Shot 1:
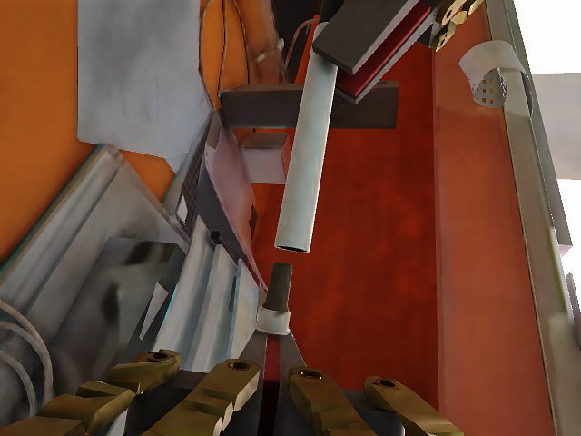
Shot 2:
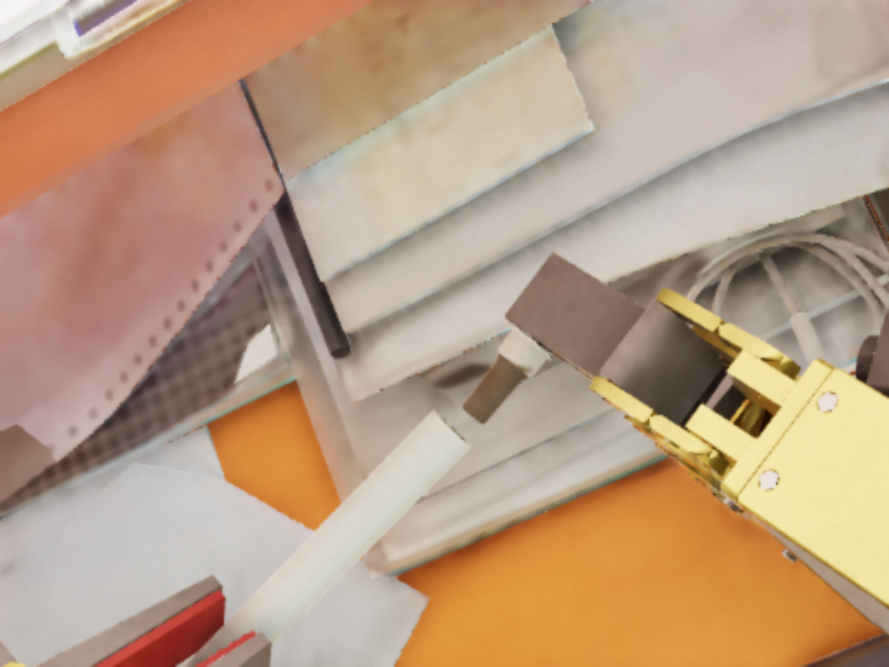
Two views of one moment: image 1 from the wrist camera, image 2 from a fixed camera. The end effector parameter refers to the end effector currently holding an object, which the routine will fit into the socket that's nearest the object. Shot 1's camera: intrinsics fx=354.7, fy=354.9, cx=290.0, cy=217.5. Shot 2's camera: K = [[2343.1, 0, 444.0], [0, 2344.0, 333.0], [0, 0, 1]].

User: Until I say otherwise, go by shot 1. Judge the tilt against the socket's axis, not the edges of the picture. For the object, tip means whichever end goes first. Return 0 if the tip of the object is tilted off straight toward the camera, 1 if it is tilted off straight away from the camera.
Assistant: 0
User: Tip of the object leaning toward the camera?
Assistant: Yes
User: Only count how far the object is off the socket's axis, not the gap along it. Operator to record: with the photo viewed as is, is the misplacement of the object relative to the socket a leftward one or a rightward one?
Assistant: Leftward
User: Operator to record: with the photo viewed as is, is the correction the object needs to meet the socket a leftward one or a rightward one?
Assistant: Rightward
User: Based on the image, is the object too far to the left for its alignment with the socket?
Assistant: Yes
